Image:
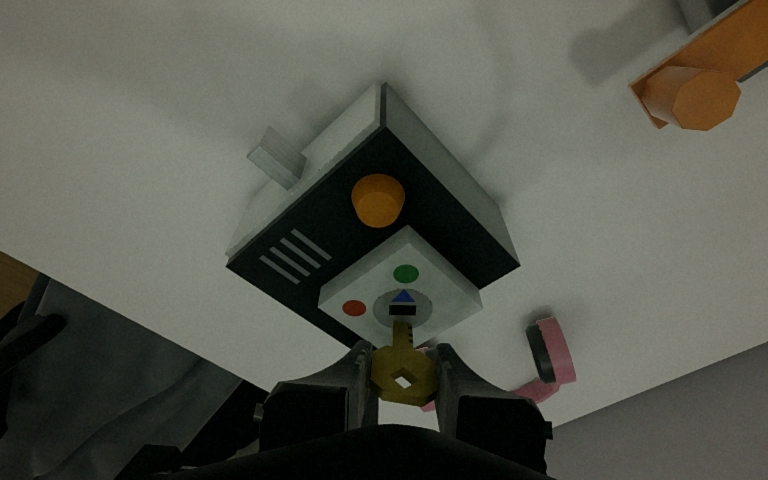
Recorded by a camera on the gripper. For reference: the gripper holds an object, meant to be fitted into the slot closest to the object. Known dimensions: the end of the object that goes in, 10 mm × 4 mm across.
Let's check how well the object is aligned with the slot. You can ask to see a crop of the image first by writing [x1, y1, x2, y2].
[340, 270, 470, 400]
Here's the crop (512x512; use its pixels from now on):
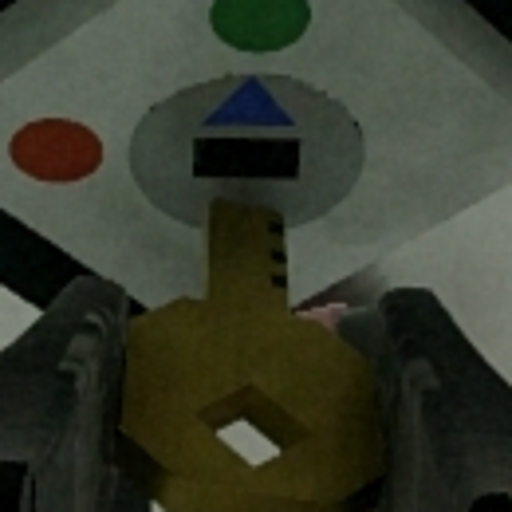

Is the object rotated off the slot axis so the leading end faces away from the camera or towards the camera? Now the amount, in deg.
away, 16°

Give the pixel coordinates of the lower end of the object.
(242,208)

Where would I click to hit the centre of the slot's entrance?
(246,158)

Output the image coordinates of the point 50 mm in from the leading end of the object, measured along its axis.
(249,482)

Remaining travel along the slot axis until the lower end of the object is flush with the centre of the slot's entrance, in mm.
1 mm

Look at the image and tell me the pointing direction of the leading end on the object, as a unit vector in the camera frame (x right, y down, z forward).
[0.02, -0.38, 0.92]

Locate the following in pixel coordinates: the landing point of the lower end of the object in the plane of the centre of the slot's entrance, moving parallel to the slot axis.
(242,202)

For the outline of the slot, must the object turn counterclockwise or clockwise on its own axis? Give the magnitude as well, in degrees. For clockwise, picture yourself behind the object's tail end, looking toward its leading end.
counterclockwise, 9°

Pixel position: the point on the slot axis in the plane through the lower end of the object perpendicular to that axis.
(246,165)

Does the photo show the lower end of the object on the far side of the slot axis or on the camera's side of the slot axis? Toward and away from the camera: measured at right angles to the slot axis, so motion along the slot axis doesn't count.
far side

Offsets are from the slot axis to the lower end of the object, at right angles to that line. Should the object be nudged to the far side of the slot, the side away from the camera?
No
